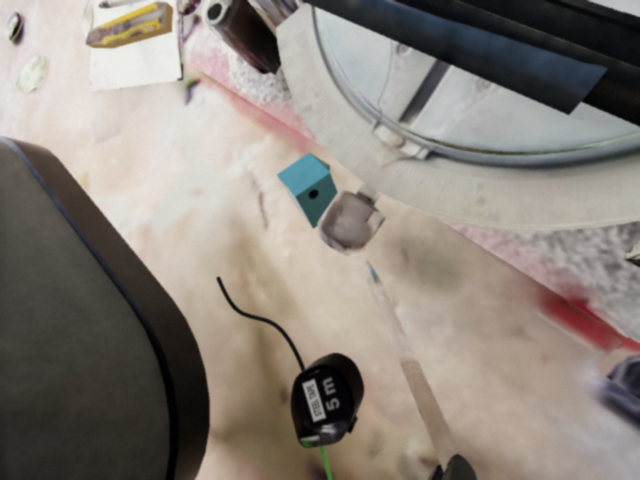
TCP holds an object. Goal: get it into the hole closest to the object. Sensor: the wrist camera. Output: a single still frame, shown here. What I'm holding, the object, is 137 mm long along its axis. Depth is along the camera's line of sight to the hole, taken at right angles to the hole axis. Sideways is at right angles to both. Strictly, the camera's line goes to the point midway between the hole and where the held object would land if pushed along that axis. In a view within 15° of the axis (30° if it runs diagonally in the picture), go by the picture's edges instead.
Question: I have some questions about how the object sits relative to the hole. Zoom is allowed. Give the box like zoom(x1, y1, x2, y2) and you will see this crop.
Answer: zoom(270, 170, 410, 310)
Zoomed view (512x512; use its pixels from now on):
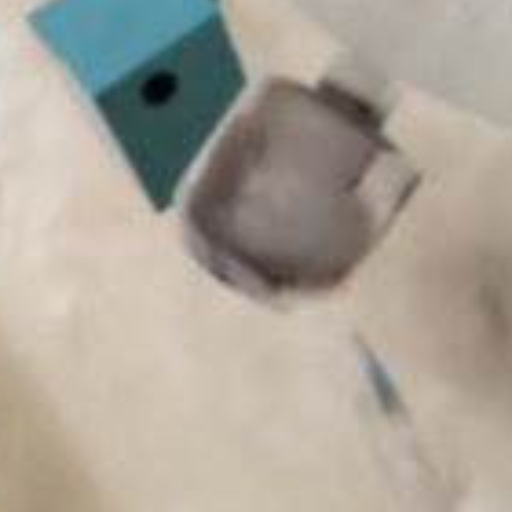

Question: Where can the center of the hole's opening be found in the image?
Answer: (159, 88)

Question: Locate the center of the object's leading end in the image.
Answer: (350, 336)

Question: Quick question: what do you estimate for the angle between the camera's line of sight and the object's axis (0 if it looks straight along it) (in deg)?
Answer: 40°

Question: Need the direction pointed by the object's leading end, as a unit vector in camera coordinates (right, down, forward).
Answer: [-0.14, -0.54, 0.83]

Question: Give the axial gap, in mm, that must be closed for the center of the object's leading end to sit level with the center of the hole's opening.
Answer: 80.7 mm

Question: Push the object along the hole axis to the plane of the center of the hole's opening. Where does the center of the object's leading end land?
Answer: (148, 107)

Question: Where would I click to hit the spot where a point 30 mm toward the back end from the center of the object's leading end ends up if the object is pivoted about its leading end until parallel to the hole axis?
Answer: (451, 451)

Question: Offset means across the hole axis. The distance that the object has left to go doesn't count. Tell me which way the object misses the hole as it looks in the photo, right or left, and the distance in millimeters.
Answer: Left, 4.8 millimeters

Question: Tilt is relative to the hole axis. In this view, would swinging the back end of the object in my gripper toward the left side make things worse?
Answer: Yes

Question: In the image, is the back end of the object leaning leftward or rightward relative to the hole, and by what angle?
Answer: Leftward, 11°

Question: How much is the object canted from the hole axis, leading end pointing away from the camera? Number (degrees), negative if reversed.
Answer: 22

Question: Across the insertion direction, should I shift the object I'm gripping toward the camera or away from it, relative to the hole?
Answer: I should shift it toward the camera.

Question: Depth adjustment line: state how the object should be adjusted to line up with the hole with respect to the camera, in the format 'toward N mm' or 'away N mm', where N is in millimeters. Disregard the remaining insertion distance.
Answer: toward 2.1 mm
